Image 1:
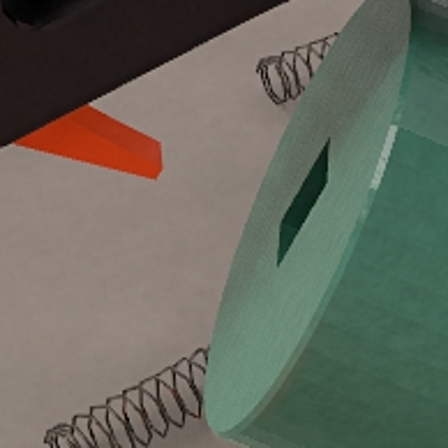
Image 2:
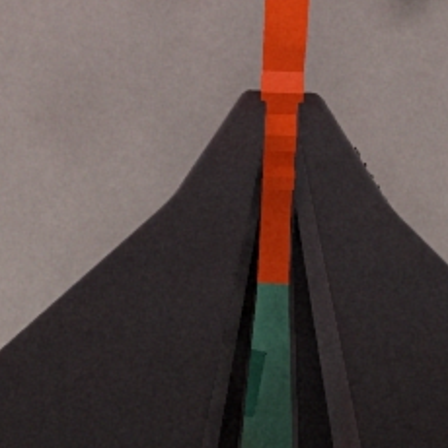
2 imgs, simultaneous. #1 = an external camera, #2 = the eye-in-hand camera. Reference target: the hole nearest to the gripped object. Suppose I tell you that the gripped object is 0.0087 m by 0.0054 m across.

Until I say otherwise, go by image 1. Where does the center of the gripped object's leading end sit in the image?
(157, 162)
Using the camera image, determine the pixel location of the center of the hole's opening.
(303, 203)
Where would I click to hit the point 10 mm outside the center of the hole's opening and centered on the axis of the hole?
(211, 164)
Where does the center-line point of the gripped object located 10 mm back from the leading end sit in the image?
(71, 119)
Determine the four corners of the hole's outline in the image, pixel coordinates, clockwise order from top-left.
(329, 136), (327, 183), (276, 270), (280, 221)
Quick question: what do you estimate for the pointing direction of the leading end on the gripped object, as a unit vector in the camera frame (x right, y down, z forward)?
[0.87, 0.45, 0.22]
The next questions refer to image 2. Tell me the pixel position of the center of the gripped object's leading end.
(271, 278)
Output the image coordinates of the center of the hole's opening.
(231, 376)
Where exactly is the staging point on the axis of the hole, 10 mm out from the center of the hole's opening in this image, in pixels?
(240, 320)
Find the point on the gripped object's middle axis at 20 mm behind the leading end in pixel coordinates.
(277, 166)
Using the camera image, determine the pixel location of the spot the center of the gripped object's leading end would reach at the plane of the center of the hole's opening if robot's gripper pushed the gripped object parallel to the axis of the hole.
(258, 358)
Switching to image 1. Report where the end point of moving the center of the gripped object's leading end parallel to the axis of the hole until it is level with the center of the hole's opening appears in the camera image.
(286, 217)
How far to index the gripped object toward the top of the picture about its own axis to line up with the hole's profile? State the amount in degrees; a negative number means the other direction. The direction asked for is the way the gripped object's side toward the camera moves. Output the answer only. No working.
-8
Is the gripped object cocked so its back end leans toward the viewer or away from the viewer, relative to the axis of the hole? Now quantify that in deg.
toward, 8°
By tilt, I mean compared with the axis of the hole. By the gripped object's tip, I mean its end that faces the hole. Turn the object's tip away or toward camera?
toward
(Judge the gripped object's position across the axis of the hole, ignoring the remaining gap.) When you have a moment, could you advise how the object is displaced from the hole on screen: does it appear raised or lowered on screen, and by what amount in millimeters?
Lowered, 1.9 mm
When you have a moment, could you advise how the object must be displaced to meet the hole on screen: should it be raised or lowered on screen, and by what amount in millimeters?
Raised, 1.9 mm
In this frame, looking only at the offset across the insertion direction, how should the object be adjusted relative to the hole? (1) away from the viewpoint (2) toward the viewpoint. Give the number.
2
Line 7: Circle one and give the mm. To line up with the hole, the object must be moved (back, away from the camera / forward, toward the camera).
Forward, toward the camera, 5.0 mm
